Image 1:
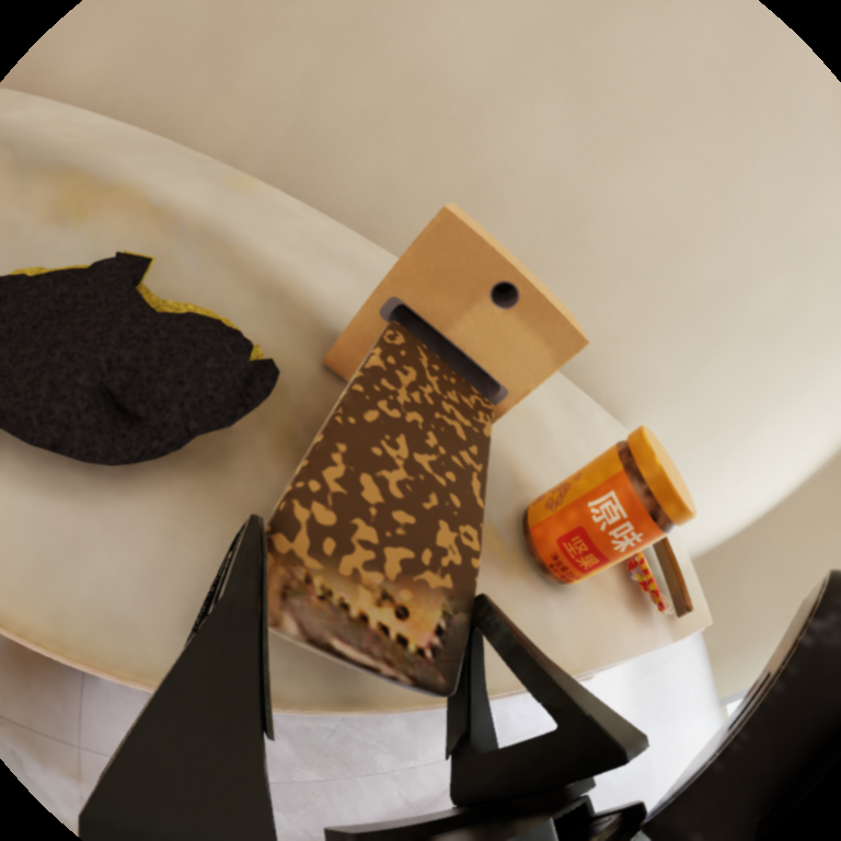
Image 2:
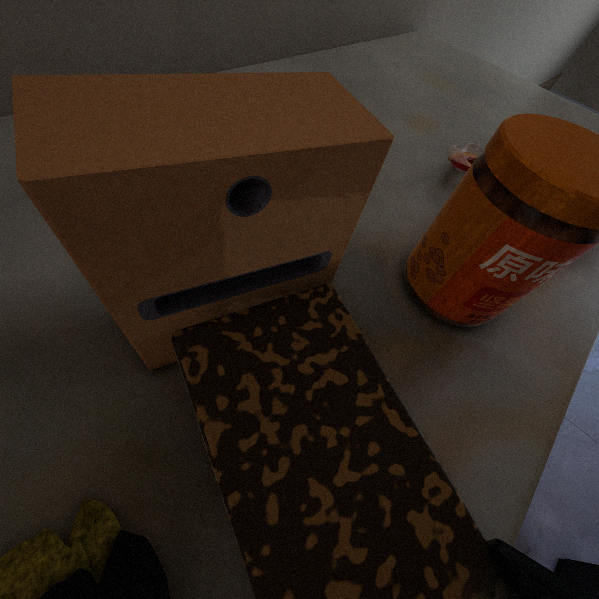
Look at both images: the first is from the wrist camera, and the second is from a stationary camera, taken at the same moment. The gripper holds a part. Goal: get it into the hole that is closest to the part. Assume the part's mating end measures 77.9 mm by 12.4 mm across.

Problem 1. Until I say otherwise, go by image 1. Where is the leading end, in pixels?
(441, 368)
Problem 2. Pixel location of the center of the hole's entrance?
(446, 353)
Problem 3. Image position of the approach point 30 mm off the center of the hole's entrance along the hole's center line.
(439, 378)
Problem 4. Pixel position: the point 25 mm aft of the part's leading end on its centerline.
(433, 394)
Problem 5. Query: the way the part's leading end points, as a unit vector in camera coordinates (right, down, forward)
[0.20, -0.63, 0.75]
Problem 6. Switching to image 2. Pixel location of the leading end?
(258, 307)
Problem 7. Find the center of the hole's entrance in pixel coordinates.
(246, 283)
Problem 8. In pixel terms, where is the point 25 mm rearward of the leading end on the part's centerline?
(280, 356)
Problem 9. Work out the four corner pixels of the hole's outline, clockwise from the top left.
(151, 299), (323, 253), (317, 271), (158, 317)
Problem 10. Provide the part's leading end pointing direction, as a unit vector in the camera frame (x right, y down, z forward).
[-0.44, -0.82, 0.36]
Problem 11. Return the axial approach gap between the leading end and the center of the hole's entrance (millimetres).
11.9
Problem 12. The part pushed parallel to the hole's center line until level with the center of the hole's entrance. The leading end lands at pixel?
(248, 287)
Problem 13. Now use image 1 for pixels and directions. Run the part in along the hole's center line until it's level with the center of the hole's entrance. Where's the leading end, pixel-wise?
(443, 359)
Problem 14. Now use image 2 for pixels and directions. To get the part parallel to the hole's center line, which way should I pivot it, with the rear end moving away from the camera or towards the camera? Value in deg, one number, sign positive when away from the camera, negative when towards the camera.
-5
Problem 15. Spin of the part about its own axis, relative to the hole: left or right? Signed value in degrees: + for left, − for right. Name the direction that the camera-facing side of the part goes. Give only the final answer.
-2
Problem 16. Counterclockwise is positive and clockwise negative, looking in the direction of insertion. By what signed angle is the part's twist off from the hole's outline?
-2°
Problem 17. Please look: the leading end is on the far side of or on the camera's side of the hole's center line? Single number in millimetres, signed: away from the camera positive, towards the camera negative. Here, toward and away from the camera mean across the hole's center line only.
4.2
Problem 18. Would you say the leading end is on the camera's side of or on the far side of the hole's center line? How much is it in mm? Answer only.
4.2 mm to the far side
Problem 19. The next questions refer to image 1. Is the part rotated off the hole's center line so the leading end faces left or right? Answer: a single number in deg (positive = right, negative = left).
1
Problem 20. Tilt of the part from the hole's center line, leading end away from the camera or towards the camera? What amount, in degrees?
4° towards
